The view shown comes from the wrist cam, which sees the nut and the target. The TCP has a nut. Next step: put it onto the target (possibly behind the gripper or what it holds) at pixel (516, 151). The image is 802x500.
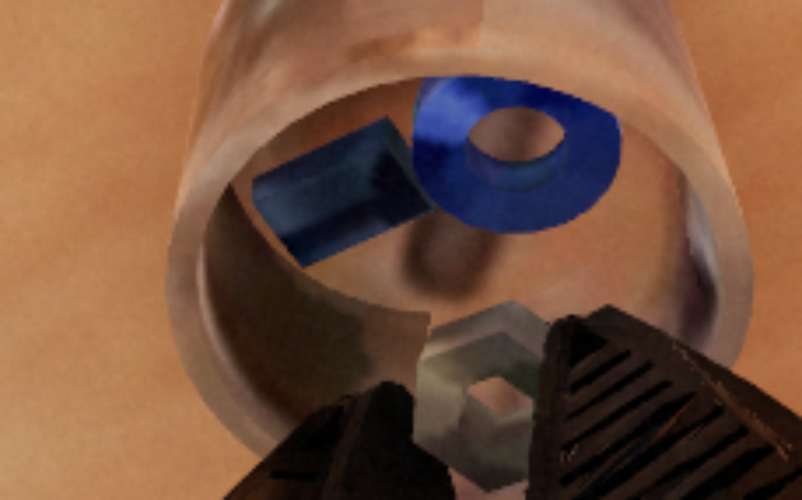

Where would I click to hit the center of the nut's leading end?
(506, 380)
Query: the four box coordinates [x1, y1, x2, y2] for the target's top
[411, 62, 622, 234]
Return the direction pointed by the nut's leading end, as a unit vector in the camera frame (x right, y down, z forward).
[0.17, -0.48, 0.86]
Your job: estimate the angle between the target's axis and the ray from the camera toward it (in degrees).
36°
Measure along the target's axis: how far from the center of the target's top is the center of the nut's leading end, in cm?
1.9 cm
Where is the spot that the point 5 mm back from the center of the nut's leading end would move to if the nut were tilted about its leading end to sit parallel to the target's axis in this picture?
(505, 427)
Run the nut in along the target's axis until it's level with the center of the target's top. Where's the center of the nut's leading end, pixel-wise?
(507, 218)
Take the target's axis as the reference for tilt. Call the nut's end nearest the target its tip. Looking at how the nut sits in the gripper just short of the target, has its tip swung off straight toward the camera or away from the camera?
Its tip has swung 14° away from the camera.
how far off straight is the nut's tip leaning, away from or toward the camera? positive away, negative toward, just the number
+14°
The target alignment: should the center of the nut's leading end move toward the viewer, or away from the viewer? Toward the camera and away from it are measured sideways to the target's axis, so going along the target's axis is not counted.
toward
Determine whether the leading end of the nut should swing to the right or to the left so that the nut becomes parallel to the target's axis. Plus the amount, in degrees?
left, 9°
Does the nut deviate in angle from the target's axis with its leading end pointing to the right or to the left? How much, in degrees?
right, 9°
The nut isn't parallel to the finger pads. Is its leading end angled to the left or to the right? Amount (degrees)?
0°
